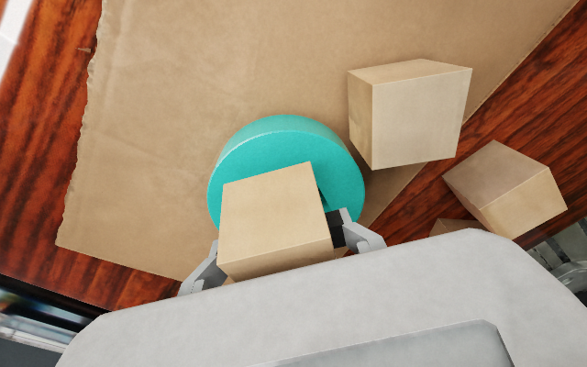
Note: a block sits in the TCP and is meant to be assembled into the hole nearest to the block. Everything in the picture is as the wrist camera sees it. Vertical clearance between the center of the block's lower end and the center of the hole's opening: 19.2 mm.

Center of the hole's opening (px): (287, 205)
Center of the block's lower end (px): (278, 199)
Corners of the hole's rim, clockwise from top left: (236, 195), (304, 161), (334, 215), (273, 241)
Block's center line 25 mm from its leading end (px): (281, 227)
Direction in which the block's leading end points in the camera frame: [-0.13, -0.71, 0.69]
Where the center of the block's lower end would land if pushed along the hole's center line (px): (277, 185)
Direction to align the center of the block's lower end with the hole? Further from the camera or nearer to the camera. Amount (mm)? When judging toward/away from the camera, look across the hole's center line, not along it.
20.6 mm further
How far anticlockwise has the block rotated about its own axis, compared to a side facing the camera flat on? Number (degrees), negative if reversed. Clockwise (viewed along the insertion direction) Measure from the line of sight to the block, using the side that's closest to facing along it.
11
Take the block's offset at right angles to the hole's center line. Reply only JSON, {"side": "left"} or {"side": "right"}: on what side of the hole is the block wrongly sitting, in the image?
{"side": "left"}
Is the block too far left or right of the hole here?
left
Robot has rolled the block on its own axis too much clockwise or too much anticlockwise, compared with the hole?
clockwise
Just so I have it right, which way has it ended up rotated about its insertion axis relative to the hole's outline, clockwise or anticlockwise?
Clockwise
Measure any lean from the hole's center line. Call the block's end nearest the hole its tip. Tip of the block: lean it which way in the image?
Right
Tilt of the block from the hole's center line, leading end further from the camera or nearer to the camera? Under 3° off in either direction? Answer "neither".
Nearer
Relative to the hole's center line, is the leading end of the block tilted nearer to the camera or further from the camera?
Nearer
